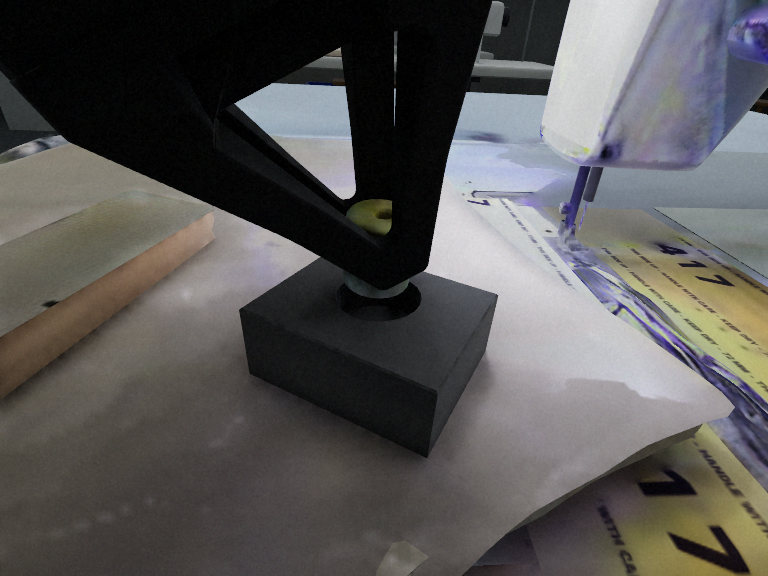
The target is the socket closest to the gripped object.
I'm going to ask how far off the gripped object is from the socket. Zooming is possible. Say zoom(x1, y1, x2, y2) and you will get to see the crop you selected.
zoom(280, 170, 480, 370)
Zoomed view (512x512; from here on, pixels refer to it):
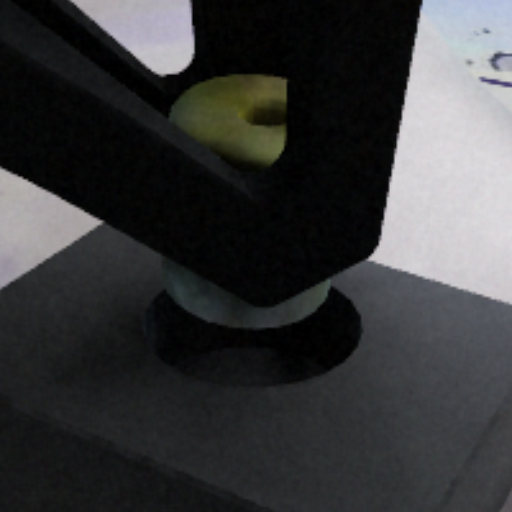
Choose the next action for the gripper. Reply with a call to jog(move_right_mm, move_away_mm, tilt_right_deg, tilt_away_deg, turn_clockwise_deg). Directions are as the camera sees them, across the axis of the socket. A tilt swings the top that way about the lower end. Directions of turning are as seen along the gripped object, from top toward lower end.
jog(1.1, -1.2, -5, 5, 0)
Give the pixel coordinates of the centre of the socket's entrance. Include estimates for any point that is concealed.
[253, 321]
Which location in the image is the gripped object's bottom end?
[245, 275]
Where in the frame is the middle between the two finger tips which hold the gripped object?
[275, 228]
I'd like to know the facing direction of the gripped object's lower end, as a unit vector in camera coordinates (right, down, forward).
[-0.13, 0.79, 0.59]
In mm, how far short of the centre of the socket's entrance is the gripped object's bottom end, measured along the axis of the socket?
5.5 mm
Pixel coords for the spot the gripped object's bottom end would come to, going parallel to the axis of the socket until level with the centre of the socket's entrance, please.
[243, 315]
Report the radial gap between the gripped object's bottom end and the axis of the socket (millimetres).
1.6 mm
